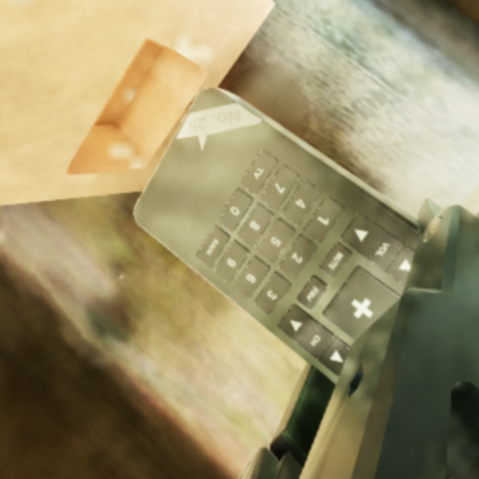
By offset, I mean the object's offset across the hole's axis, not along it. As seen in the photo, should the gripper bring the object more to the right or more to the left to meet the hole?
It should bring it more to the left.
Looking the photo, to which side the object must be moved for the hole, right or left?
Left
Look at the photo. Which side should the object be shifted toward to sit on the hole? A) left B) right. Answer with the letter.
A
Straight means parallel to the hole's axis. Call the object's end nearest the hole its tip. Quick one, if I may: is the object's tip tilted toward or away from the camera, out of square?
Toward
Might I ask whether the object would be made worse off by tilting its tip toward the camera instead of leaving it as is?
Yes
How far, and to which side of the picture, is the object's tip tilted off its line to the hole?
12° to the left
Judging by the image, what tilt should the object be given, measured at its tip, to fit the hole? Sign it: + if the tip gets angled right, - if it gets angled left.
12°
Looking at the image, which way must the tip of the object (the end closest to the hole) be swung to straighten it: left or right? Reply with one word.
right
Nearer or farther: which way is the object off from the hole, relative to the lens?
Farther
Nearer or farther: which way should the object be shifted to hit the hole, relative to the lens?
Nearer
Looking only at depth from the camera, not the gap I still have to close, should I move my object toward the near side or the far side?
Toward the near side.
